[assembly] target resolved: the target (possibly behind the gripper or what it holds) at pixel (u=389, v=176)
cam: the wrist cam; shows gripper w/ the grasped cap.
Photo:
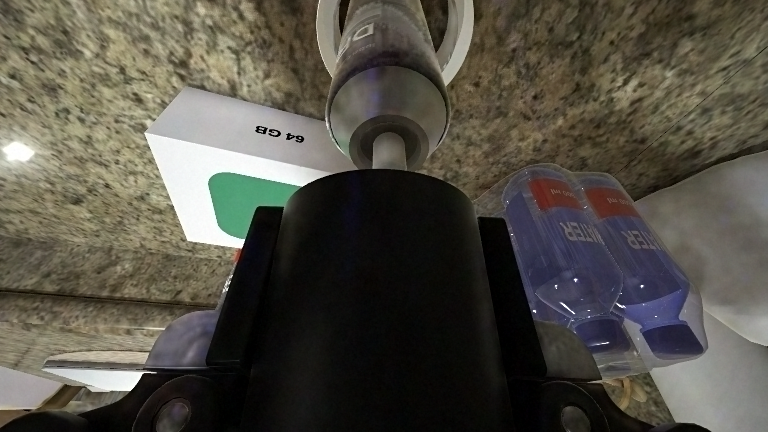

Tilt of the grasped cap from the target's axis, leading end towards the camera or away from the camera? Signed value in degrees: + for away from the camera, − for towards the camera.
-10

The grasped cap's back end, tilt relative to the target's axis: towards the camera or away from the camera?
away

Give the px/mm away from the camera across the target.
2.2

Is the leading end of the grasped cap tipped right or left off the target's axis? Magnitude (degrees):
1 degree right

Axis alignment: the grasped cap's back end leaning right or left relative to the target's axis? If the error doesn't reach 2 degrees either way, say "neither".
neither

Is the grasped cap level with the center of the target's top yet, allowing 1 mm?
no

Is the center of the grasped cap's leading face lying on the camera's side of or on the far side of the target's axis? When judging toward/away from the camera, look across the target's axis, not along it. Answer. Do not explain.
camera's side

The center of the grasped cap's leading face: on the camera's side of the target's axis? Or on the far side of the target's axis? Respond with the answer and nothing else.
camera's side

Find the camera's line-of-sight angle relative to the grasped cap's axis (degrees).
63

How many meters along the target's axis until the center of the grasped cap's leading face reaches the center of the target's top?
0.0244 m

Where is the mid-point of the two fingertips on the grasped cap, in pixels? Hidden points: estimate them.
(380, 221)

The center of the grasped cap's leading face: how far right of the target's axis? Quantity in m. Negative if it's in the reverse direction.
-0.0033

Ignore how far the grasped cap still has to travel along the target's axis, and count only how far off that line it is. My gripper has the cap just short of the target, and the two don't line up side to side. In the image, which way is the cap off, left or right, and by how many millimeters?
Left, 3.3 mm

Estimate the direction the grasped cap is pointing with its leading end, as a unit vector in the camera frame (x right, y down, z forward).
[0.00, -0.87, 0.49]

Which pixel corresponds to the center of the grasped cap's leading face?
(379, 226)

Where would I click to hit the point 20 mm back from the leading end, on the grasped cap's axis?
(379, 299)

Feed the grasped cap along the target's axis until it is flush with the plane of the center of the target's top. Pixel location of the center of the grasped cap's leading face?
(380, 168)
